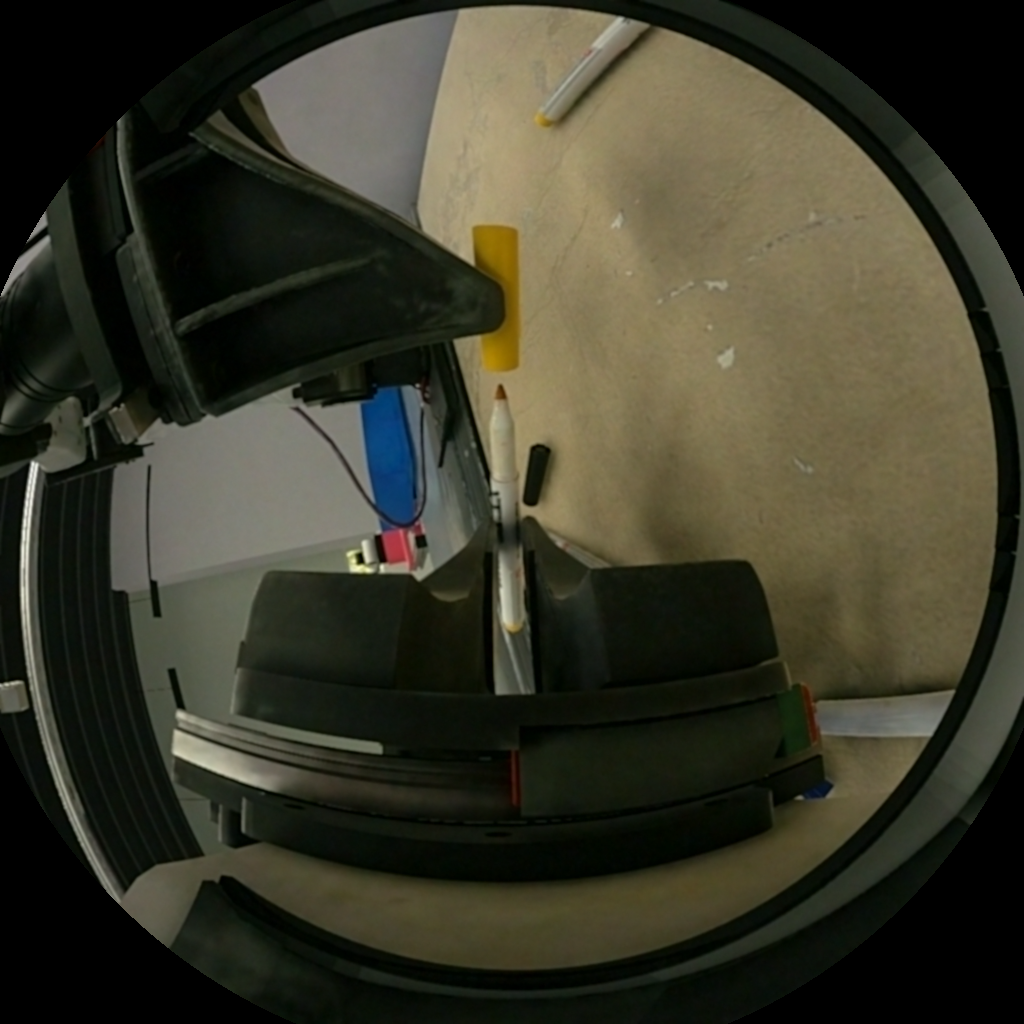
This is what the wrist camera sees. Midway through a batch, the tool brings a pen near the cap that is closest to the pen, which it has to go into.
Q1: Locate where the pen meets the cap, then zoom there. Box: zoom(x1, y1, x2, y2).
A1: zoom(430, 330, 560, 460)
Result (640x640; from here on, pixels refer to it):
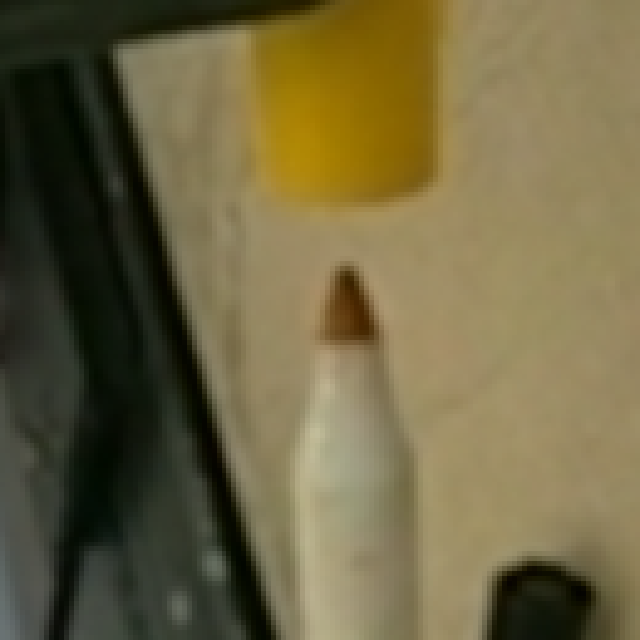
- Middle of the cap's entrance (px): (351, 176)
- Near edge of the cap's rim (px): (353, 204)
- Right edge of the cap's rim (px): (430, 172)
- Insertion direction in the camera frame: [-0.03, -0.74, -0.67]
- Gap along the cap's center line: 4.9 mm
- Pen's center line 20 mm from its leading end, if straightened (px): (362, 546)
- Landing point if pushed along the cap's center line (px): (342, 190)
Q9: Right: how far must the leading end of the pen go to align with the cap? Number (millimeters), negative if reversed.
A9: 0.6
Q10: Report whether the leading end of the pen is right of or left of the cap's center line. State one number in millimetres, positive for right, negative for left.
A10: -0.6
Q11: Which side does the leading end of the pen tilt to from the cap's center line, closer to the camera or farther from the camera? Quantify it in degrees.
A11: Closer, 1°
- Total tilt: 1°
